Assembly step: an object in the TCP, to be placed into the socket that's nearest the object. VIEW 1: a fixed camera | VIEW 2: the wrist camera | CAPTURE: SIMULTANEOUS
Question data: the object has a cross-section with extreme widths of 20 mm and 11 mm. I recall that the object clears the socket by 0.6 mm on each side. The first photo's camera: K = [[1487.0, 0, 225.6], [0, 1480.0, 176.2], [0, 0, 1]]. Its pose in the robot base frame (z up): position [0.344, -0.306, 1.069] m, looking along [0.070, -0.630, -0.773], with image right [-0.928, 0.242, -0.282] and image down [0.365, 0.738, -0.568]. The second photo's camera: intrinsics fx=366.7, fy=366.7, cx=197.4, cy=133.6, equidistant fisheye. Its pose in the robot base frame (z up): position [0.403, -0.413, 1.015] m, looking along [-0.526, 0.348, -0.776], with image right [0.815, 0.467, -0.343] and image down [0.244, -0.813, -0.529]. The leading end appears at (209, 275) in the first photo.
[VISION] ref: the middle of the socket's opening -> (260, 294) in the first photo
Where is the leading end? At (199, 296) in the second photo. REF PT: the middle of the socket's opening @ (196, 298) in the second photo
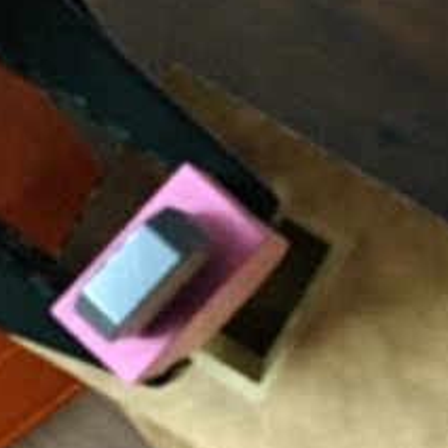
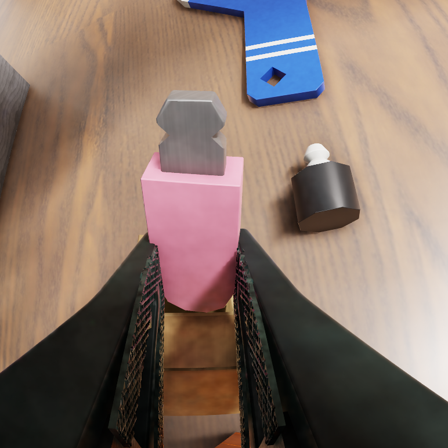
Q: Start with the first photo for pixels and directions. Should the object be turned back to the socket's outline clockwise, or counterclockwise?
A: counterclockwise

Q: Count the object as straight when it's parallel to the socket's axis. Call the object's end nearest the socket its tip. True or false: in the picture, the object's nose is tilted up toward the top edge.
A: False

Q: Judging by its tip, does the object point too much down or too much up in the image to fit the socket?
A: down

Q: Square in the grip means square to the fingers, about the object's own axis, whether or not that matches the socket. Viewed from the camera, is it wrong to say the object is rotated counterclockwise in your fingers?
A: Yes

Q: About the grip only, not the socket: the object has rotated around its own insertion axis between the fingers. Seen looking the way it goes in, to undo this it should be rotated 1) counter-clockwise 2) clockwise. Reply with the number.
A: 1

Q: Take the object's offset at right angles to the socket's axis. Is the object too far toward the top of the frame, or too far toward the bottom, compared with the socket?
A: Too far toward the top

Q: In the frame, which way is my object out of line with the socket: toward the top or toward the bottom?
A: top

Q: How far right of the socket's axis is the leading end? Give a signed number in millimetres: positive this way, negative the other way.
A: -6

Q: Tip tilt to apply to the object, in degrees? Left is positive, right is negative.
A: +2.9°
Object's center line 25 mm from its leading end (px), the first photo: (183, 274)
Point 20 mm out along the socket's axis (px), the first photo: (255, 313)
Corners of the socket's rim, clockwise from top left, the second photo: (162, 284), (228, 283), (233, 311), (161, 312)
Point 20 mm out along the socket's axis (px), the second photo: (198, 249)
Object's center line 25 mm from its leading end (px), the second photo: (196, 231)
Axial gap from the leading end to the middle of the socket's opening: 8 mm
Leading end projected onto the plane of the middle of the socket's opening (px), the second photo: (198, 315)
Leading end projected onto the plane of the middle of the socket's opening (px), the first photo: (213, 269)

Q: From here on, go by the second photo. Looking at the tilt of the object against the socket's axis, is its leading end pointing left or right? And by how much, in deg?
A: Right, 3.0 degrees

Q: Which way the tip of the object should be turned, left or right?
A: It should be turned to the left.
